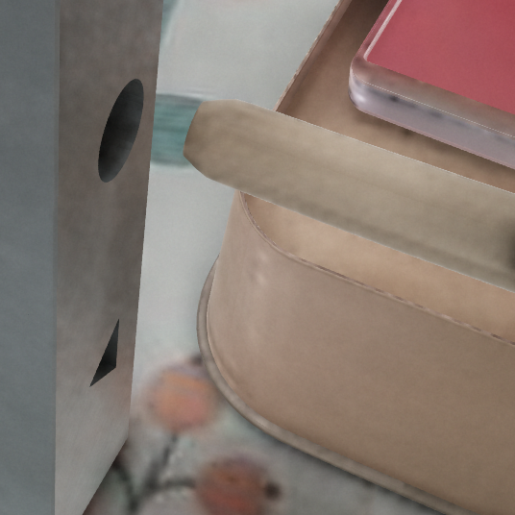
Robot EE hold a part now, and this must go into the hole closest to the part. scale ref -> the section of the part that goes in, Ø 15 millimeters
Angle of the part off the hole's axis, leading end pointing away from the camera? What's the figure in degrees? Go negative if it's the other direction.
-5

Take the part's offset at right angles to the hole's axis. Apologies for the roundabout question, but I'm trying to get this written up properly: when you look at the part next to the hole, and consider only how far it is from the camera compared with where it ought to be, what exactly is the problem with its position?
It's too far from the camera

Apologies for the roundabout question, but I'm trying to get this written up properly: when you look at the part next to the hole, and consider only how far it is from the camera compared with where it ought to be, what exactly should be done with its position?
Move it closer to the camera

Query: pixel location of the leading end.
(194, 128)

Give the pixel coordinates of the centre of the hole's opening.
(121, 131)

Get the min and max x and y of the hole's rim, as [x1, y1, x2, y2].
[98, 78, 143, 182]

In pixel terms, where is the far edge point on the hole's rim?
(136, 135)

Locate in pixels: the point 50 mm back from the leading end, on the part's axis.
(477, 228)

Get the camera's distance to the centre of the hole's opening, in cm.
22.1 cm

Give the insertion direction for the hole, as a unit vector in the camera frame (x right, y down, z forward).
[-0.89, -0.34, 0.31]

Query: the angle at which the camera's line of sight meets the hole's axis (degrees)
72°

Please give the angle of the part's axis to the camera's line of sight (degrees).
80°

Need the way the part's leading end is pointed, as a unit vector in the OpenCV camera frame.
[-0.90, -0.37, 0.23]

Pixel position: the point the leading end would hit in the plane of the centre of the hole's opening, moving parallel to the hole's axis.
(131, 109)

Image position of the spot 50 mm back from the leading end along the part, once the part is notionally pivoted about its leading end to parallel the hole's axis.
(481, 218)

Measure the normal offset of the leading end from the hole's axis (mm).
4.4 mm
